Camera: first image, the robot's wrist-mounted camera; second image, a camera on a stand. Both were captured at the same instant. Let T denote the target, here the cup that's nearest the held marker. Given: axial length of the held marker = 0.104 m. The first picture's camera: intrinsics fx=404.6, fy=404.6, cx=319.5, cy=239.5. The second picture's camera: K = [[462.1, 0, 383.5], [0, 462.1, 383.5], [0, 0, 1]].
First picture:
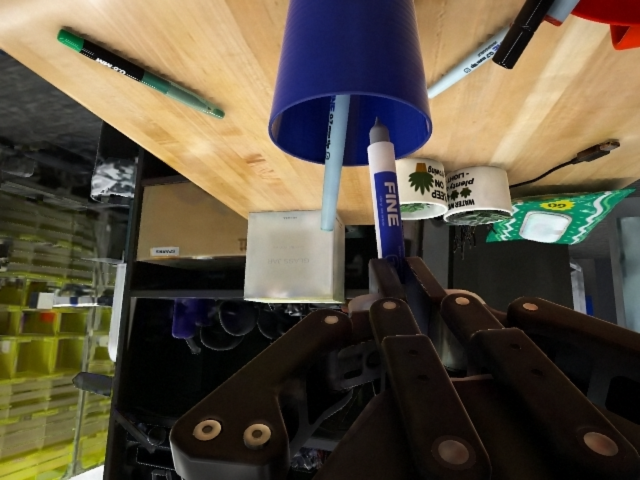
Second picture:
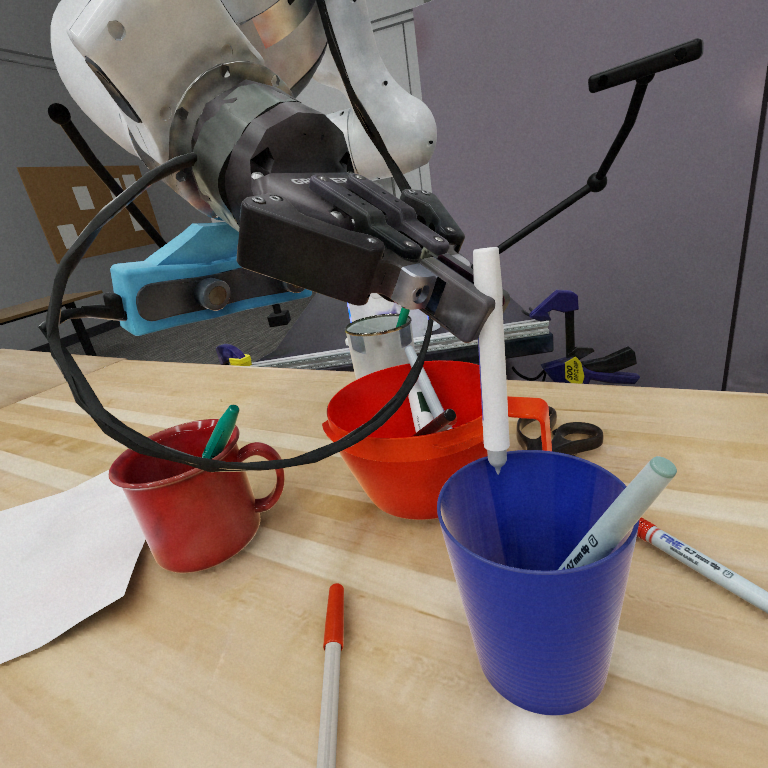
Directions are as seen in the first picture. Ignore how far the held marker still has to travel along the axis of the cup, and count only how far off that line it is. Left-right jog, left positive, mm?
13.5 mm

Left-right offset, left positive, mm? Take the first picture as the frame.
-13.5 mm

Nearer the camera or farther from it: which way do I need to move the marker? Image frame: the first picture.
Farther from it.

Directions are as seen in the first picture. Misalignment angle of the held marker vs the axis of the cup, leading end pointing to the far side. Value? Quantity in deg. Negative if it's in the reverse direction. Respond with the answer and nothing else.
1

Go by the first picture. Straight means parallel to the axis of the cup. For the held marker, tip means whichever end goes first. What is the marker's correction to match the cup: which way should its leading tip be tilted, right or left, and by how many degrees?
Right, 5 degrees

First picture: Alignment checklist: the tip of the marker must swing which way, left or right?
right
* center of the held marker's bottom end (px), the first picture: (377, 116)
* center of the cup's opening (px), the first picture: (349, 136)
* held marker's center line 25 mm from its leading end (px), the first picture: (382, 168)
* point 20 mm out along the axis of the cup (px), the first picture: (348, 174)
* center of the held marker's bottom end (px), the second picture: (498, 474)
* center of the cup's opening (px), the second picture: (531, 500)
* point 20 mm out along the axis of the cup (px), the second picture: (529, 460)
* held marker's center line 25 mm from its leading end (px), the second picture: (495, 425)
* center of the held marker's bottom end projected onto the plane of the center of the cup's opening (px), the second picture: (498, 474)
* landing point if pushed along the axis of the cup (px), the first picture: (377, 116)
